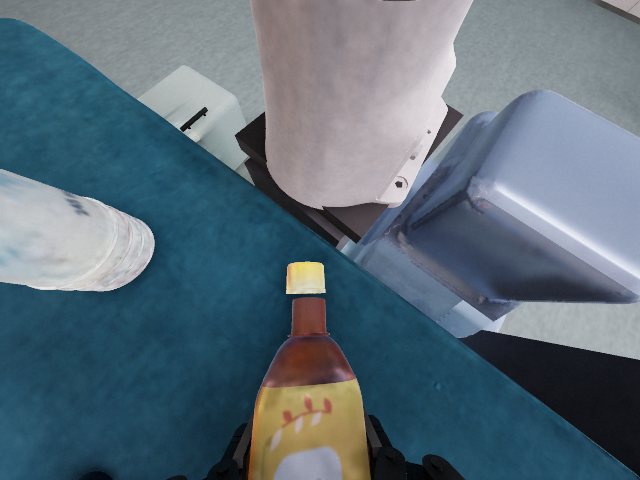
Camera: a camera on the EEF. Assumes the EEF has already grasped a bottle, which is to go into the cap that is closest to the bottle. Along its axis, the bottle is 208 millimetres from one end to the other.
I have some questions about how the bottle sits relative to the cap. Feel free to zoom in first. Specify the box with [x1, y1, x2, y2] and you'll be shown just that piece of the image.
[210, 260, 380, 430]
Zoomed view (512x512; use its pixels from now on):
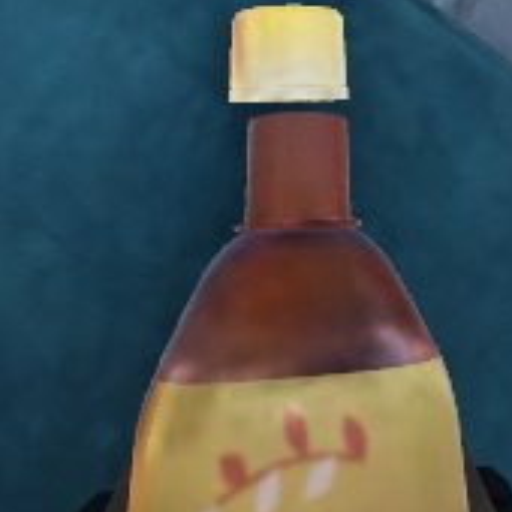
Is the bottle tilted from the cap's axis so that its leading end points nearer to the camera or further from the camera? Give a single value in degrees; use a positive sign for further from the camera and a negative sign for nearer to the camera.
+11
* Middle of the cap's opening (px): [288, 100]
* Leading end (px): [297, 121]
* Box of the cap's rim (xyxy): [239, 98, 337, 102]
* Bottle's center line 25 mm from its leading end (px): [299, 229]
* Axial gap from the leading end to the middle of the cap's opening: 5.2 mm
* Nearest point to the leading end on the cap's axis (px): [289, 120]
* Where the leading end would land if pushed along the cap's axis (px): [297, 99]
